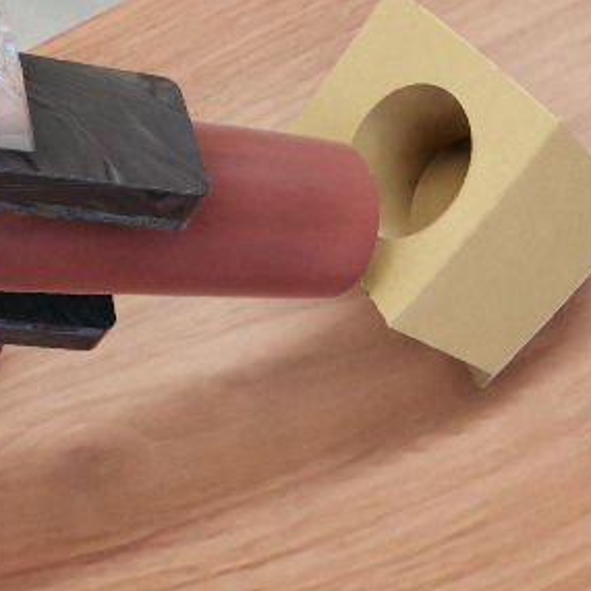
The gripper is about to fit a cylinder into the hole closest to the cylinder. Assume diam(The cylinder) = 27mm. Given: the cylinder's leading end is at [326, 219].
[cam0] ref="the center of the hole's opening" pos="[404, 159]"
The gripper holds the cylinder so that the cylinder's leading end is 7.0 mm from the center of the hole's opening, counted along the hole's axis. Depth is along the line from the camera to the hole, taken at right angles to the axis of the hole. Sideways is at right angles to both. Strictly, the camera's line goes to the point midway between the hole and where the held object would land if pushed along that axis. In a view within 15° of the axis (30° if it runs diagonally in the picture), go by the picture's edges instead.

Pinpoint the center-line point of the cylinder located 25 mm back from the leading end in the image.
[207, 209]
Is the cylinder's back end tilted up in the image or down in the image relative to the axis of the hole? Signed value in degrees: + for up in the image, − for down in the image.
-17
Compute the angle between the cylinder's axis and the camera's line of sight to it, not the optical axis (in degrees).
49 degrees
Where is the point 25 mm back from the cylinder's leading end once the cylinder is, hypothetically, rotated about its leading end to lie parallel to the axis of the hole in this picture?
[226, 167]
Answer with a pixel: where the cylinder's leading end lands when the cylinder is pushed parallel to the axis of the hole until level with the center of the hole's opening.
[350, 231]
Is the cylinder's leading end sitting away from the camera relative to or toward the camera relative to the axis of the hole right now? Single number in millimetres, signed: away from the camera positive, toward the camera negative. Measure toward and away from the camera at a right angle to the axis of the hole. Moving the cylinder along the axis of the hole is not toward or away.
3.3
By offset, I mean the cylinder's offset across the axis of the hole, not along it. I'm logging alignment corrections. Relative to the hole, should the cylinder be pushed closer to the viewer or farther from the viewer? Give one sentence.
It should be pushed closer to the viewer.
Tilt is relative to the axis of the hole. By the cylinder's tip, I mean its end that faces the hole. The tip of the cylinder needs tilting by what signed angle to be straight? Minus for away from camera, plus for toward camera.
-2°
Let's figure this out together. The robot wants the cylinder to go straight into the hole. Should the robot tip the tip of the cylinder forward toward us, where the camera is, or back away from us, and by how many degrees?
Back away from us, 2 degrees.
